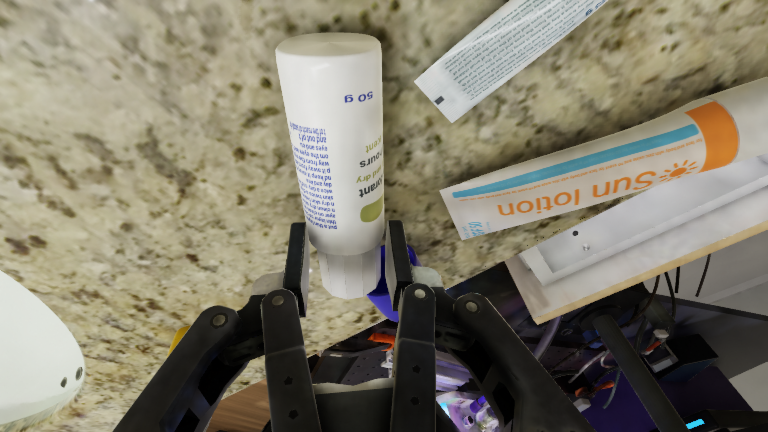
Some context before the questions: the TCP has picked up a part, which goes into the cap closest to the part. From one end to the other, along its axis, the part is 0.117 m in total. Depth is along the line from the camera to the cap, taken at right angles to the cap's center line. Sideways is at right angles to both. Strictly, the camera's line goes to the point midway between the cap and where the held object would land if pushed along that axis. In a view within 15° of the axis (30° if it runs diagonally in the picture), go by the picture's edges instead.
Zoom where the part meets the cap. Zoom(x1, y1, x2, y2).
zoom(60, 22, 470, 432)
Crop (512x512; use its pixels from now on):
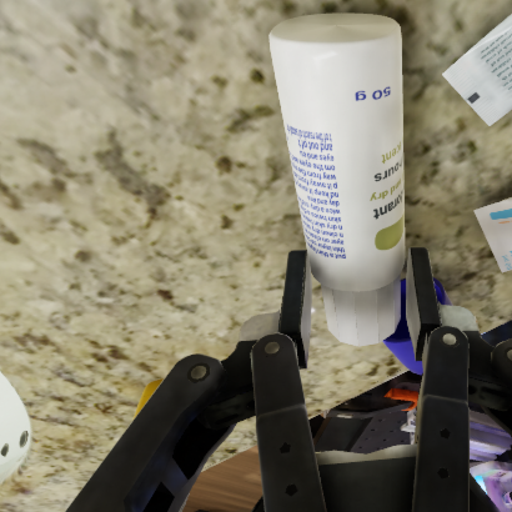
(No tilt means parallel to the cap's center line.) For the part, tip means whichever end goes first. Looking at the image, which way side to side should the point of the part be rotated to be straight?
Right
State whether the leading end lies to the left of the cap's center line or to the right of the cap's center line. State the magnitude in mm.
Left, 18.3 mm
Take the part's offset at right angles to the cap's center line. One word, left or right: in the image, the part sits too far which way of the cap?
left
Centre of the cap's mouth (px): [407, 307]
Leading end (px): [363, 316]
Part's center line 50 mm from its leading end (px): [355, 225]
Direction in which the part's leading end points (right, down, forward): [0.00, 0.78, 0.62]
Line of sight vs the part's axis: 42°
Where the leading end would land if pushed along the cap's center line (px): [375, 330]
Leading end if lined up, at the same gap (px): [397, 292]
